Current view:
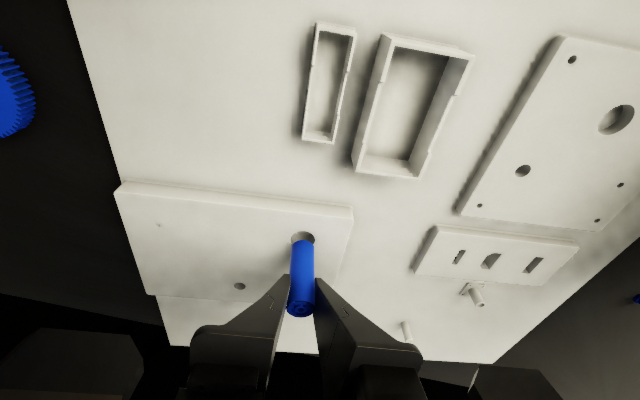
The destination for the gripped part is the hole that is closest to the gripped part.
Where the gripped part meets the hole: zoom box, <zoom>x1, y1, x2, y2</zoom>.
<zoom>240, 210, 350, 320</zoom>
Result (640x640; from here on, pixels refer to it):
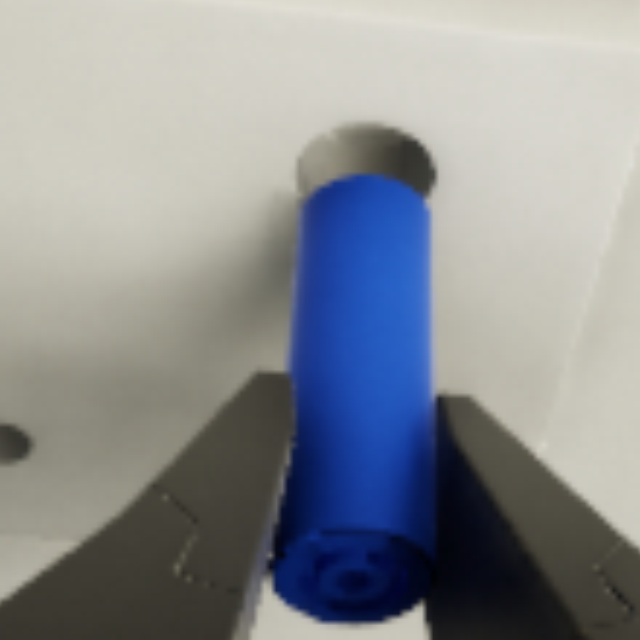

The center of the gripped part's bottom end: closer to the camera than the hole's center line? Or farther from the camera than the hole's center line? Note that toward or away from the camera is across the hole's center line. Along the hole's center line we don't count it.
farther

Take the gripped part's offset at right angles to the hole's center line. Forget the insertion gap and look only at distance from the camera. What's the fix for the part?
Move it toward the camera.

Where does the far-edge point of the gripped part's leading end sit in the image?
(363,267)

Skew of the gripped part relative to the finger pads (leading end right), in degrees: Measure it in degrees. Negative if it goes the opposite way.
0

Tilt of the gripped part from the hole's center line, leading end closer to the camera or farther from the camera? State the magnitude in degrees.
1° farther

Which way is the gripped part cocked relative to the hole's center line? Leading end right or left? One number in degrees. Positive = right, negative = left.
0

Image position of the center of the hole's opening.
(365,176)

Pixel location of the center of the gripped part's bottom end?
(365,220)

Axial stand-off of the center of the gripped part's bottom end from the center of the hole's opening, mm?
1.9 mm

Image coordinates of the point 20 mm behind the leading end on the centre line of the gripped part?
(360,350)

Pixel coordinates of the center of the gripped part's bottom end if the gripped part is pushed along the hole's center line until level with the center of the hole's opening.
(365,209)
